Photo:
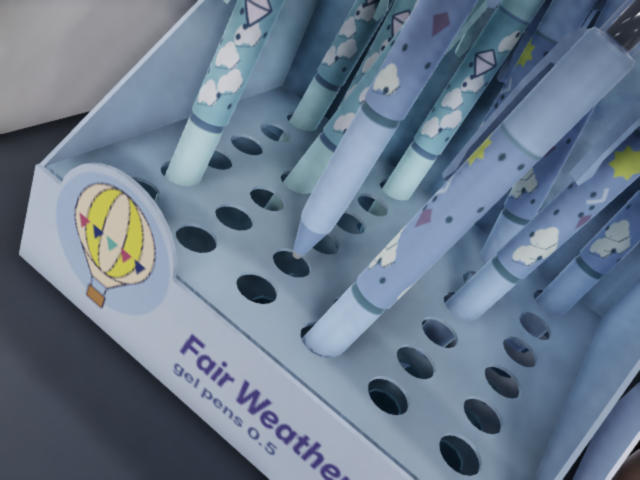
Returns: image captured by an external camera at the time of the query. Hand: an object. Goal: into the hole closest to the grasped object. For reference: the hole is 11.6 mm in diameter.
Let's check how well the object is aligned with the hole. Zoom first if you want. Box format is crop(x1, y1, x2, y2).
crop(230, 170, 370, 310)
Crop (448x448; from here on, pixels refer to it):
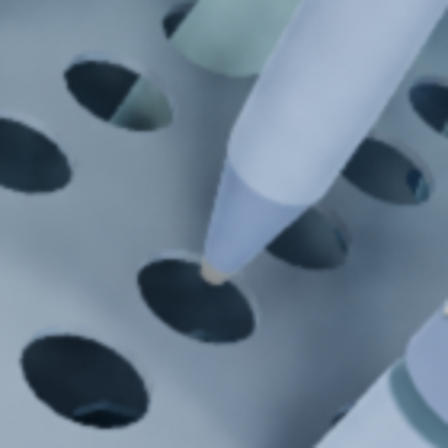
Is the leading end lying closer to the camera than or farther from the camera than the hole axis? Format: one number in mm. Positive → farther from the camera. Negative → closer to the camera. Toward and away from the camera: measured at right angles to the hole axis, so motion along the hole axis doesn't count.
-0.4
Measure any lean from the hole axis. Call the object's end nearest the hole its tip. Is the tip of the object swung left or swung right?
It's swung left.
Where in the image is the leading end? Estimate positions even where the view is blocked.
(212, 275)
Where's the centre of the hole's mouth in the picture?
(198, 296)
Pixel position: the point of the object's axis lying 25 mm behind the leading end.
(335, 67)
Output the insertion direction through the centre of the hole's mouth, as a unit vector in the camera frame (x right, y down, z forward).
[-0.37, 0.73, 0.58]
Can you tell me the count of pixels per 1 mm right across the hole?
11.2
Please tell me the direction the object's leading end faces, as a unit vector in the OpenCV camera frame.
[-0.42, 0.69, 0.59]
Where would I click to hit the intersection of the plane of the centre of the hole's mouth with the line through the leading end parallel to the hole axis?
(199, 300)
